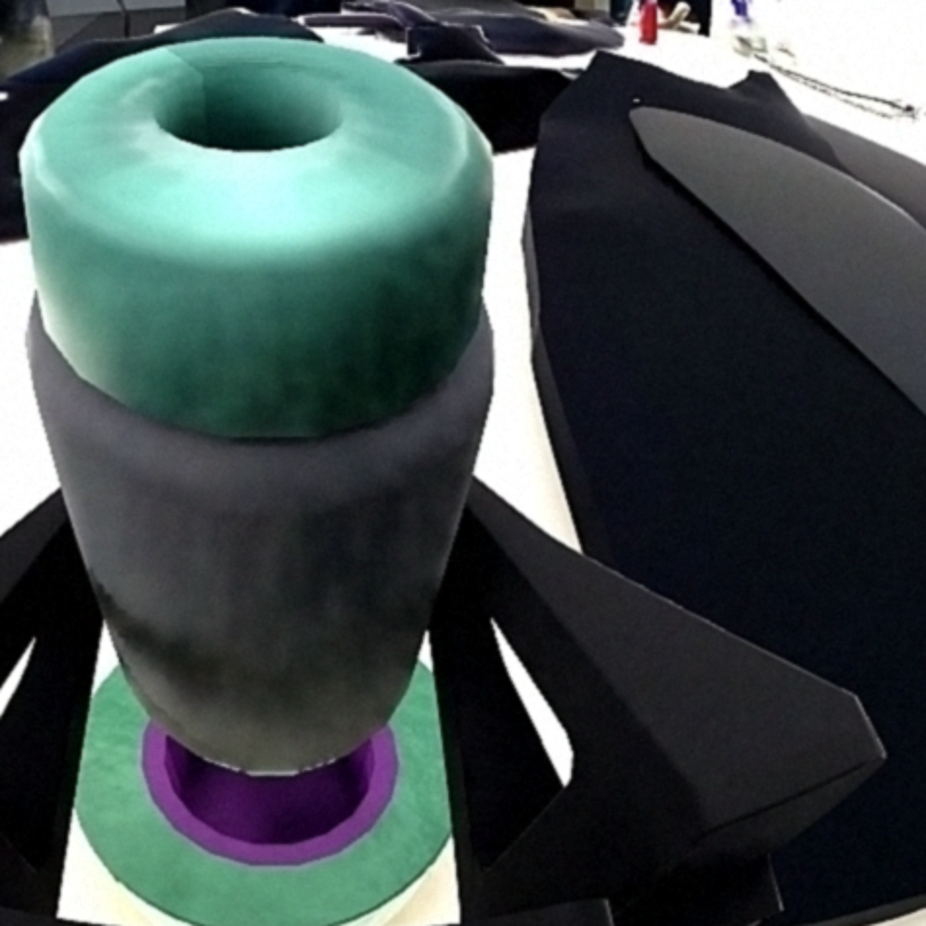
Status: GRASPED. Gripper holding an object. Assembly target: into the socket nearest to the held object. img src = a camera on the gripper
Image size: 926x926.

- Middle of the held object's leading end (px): [266, 659]
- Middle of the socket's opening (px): [268, 753]
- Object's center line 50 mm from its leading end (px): [264, 529]
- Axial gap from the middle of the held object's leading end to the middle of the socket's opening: 57.1 mm
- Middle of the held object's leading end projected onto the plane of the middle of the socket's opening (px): [269, 771]
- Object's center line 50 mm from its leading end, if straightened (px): [260, 479]
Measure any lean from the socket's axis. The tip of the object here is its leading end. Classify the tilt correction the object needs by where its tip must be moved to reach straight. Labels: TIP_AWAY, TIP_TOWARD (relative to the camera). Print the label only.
TIP_TOWARD
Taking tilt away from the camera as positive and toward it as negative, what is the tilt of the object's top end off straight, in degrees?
-11°
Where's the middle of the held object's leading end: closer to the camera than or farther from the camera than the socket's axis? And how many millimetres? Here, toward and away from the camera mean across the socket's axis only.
Closer, 5.3 mm
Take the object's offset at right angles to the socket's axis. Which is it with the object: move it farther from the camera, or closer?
Move it farther from the camera, 5.3 mm.
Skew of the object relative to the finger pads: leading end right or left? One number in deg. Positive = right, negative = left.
1
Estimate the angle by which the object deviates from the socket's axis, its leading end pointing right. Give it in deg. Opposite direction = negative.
0
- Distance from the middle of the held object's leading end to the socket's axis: 5.3 mm
